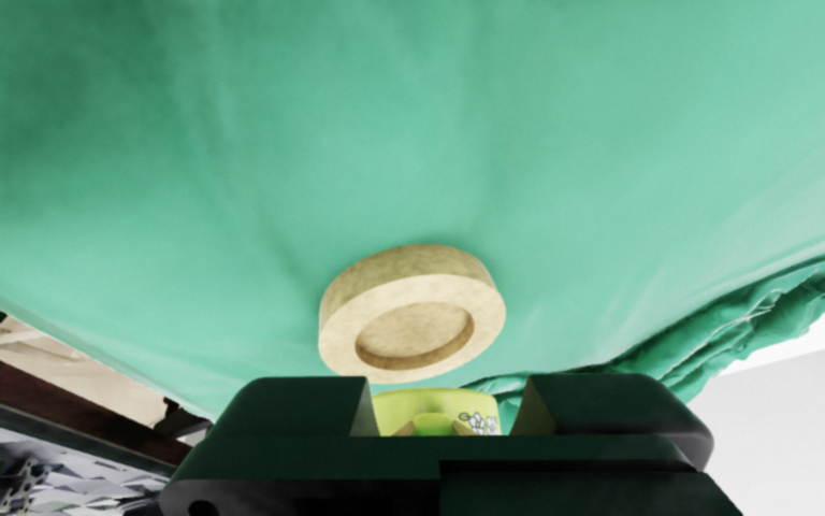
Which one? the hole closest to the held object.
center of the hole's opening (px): (416, 340)
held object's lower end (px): (430, 399)
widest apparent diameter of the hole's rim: 122 px
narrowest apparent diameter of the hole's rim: 64 px
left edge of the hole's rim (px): (356, 354)
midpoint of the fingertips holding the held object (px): (430, 428)
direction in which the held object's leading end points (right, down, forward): [0.00, -0.83, 0.56]
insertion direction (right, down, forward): [-0.19, -0.68, 0.71]
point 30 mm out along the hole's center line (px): (425, 379)
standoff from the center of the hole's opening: 42.2 mm
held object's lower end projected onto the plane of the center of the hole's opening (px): (417, 343)
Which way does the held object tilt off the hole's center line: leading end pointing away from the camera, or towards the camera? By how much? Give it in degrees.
11 deg towards
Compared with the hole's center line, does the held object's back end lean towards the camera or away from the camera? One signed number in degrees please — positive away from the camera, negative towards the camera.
11
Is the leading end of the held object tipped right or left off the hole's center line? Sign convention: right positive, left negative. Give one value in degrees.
12
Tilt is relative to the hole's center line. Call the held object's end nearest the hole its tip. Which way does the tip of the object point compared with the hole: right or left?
Right
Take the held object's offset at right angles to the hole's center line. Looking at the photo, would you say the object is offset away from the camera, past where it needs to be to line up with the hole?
Yes
